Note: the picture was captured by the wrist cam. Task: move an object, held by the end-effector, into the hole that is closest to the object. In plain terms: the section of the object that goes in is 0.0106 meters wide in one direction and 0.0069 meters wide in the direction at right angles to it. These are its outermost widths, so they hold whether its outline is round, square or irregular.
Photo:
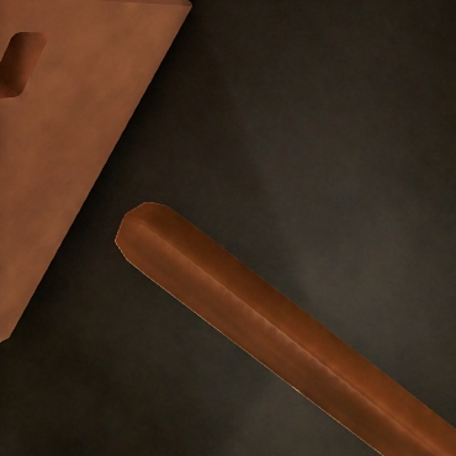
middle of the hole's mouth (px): (17, 65)
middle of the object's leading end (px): (129, 220)
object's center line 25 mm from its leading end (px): (258, 317)
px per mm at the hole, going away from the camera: 3.7

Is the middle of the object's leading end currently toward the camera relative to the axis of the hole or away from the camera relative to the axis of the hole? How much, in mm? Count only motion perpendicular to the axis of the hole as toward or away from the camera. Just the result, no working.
away, 6.4 mm

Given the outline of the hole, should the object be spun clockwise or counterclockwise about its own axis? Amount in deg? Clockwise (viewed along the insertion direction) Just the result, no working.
clockwise, 16°
